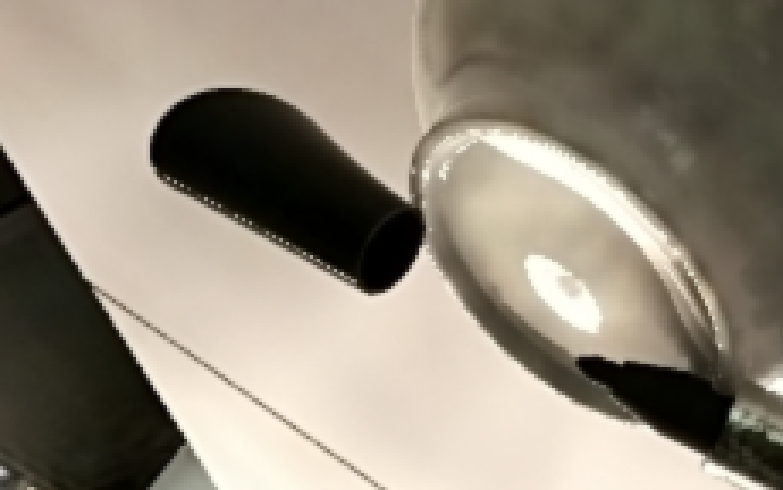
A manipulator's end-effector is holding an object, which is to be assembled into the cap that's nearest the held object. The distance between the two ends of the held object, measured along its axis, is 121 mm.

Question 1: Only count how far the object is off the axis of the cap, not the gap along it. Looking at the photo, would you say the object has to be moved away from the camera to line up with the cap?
No
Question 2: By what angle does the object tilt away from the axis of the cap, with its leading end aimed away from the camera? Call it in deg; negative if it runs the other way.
-11
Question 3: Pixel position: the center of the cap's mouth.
[392, 251]
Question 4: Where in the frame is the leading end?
[575, 360]
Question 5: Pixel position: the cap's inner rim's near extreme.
[371, 238]
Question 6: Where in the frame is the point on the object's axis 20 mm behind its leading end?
[697, 413]
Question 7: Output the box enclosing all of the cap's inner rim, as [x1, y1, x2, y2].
[361, 211, 420, 289]
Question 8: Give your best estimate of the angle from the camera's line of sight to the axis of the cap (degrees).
60
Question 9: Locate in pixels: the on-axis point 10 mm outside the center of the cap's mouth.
[443, 281]
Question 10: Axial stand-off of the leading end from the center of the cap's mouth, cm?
3.3 cm
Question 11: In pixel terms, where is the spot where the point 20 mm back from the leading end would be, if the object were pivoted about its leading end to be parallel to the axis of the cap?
[689, 427]
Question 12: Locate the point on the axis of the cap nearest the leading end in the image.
[570, 357]
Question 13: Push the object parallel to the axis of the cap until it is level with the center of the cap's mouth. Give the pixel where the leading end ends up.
[401, 256]
